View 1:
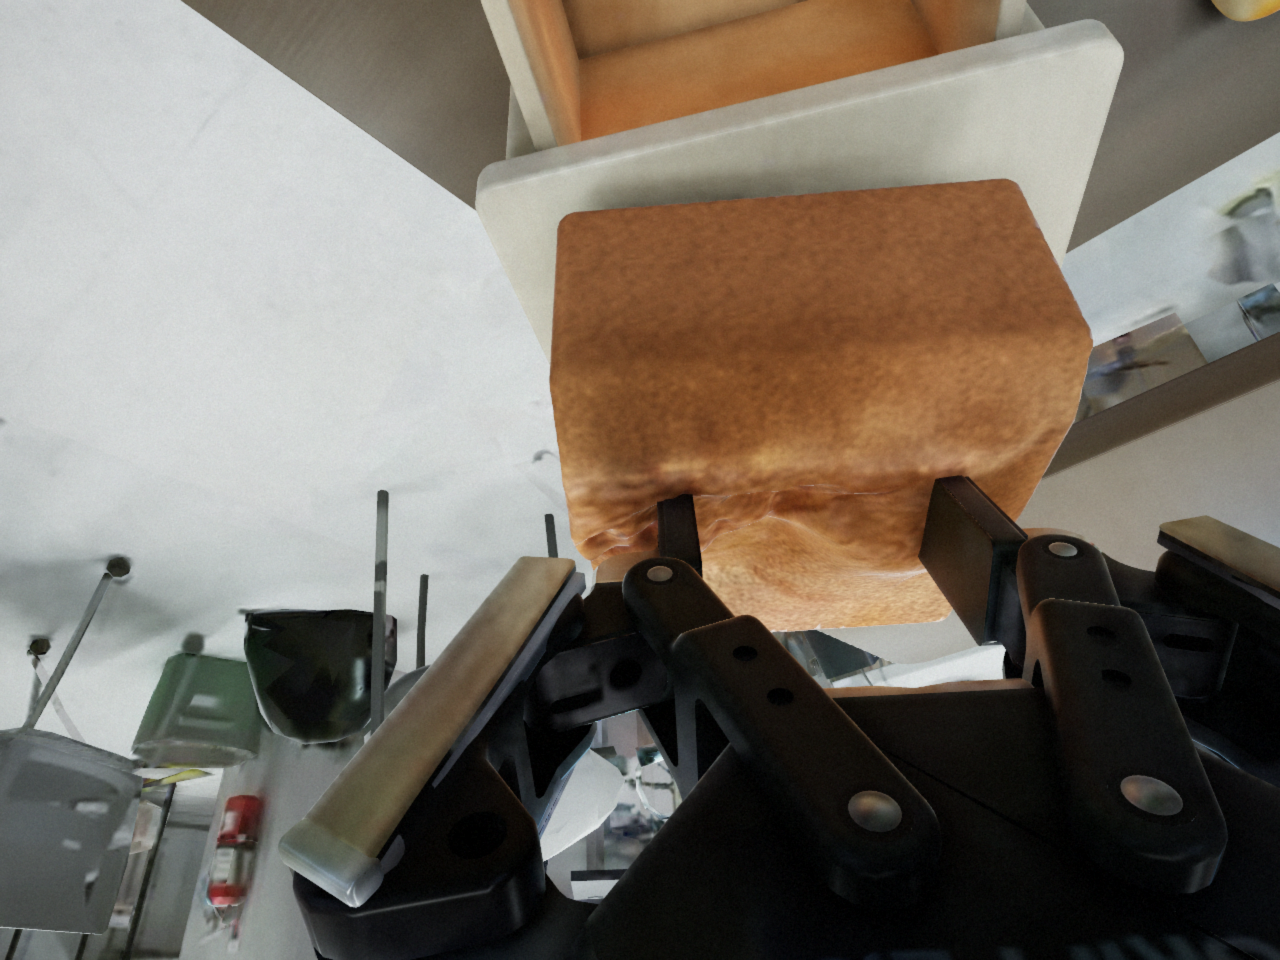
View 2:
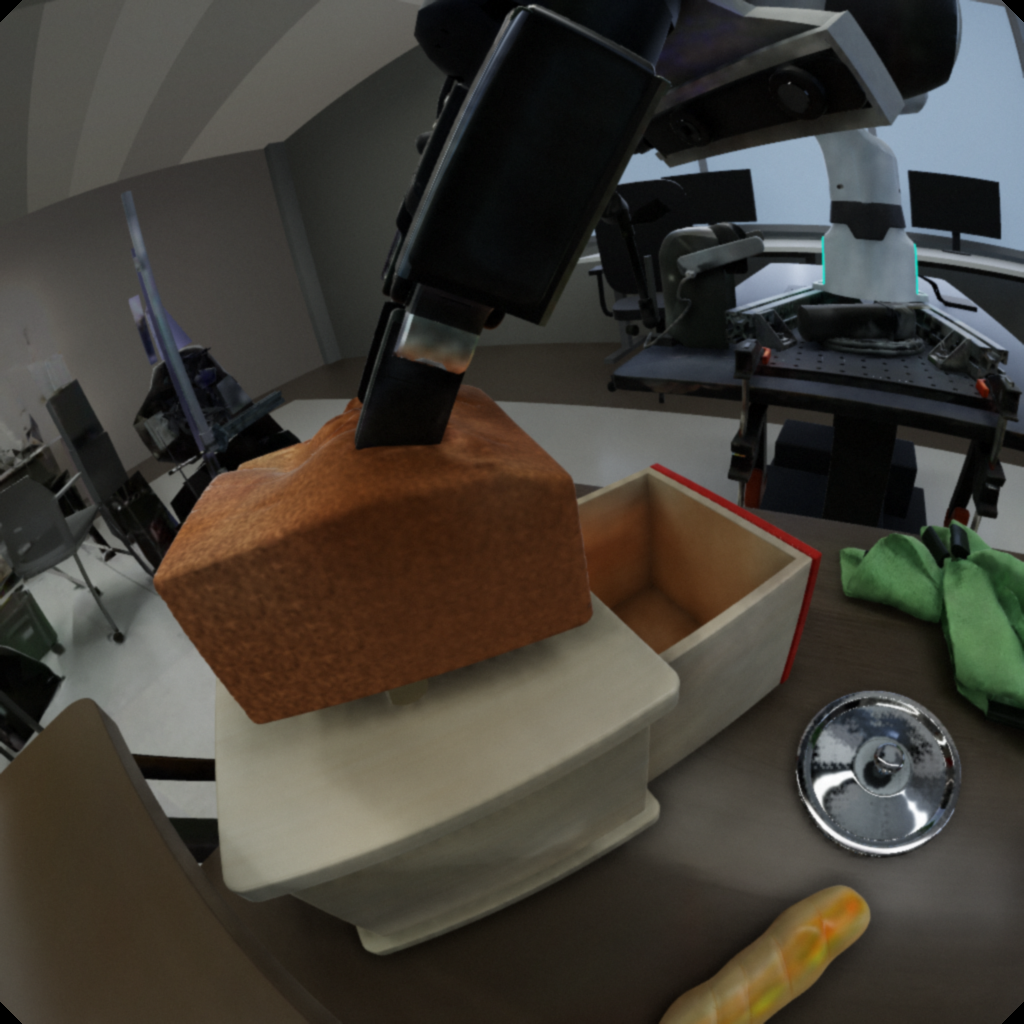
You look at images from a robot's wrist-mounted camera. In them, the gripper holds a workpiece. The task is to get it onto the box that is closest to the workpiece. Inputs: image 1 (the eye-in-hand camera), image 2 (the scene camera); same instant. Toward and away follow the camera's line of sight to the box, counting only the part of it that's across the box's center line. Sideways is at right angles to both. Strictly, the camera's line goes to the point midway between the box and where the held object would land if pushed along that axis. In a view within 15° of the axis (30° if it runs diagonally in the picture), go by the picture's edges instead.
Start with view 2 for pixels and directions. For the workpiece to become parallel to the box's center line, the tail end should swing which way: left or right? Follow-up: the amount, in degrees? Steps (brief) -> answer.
Leading end at (402, 587)
50 mm back along its center line: (355, 466)
If it were straight, that would be at (354, 467)
The difference has a component of 2.1 px right
At about 3.11 px/mm, that's 2.1 / 3.11 = 0.7 mm
Its tail end leans asin(0.7 / 50) = 1° that way, so its leading end points left
Final answer: left, 1°

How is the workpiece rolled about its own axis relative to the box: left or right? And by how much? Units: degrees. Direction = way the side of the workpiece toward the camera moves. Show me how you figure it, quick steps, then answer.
Across its leading end, its midline runs from (272, 627) to (539, 542)
Matched to the box, that would run from (271, 641) to (530, 531)
So it's rolled about 9° left
Final answer: left, 9°

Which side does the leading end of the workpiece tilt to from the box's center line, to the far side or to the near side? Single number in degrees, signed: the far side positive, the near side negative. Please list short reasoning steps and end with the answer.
If it were straight, the workpiece would be seen about 54° from end-on
It's seen about 55° from end-on
Its tail end leans 55 - 54 = 1° to the far side, so its leading end points to the near side
Final answer: -1

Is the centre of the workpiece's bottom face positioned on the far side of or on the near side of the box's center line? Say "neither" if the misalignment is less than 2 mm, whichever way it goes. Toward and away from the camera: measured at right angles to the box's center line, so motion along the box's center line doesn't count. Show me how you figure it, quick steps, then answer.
View 2: leading end at (402, 587), box at (386, 646)
View 1: leading end at (765, 359), box at (796, 349)
Let g be the gap along the axis, d the offset away from view 2's camera, and s the offset to the right in view 2
s ≈ 14.8 mm
In view 2 it looks 16.8 mm out along the axis: 0.75 g + 0.66 d - 0.04 s = 16.8
In view 1 it looks -8.8 mm across the axis (right is positive): -1.0 d + 0.07 s = -8.8
Solving: g = 14.5 mm, d = 9.8 mm
Final answer: far side
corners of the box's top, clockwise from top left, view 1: (464, 193), (1138, 33), (1008, 449), (618, 513)
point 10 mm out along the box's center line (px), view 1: (802, 374)
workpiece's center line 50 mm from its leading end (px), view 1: (792, 512)
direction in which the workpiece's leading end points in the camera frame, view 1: [-0.04, -0.82, 0.56]
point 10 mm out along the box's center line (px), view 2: (376, 627)
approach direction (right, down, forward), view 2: [0.19, 0.83, 0.52]
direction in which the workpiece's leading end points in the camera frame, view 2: [0.19, 0.84, 0.50]
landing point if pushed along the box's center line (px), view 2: (414, 615)
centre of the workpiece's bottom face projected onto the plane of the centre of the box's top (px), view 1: (758, 322)
